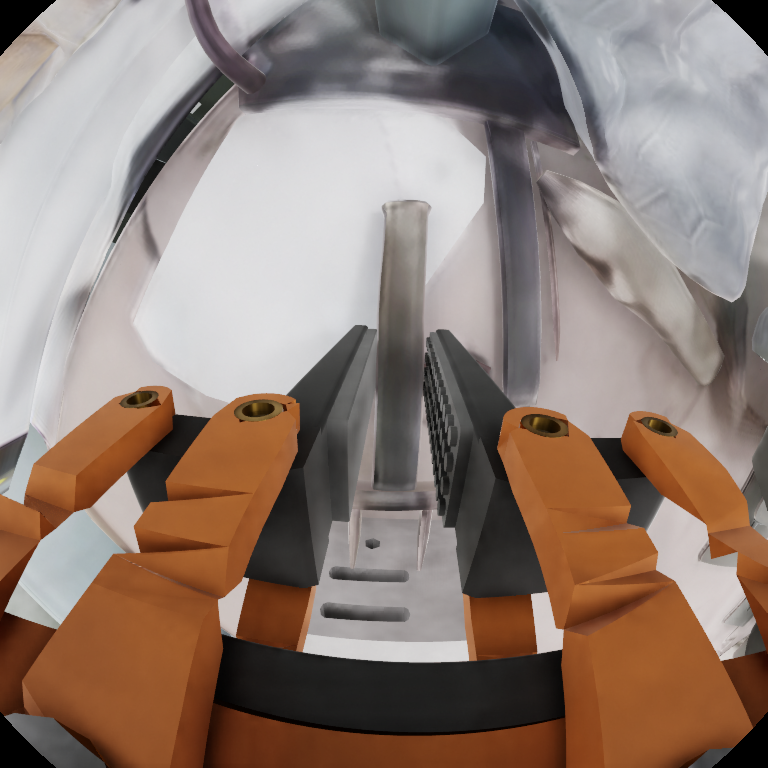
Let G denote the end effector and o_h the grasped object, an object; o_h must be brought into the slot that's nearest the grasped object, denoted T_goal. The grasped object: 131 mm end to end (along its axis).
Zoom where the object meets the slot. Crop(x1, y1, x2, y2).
crop(180, 230, 550, 600)
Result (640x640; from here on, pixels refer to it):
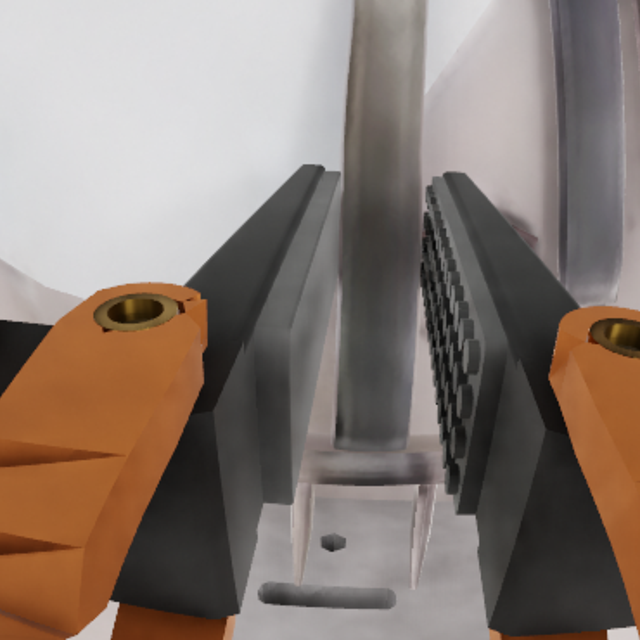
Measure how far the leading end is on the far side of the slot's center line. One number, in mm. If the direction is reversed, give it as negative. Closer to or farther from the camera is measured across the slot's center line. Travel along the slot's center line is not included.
-0.7
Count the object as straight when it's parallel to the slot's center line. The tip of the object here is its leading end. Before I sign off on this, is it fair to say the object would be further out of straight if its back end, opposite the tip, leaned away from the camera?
Yes
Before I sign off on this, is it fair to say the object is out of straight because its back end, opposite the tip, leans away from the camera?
Yes
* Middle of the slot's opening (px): x=326, y=597
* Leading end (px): x=355, y=587
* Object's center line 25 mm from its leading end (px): x=361, y=483
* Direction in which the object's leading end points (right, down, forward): [-0.04, 1.00, 0.03]
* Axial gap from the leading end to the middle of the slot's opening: 4.0 mm
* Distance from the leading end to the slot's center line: 6.2 mm
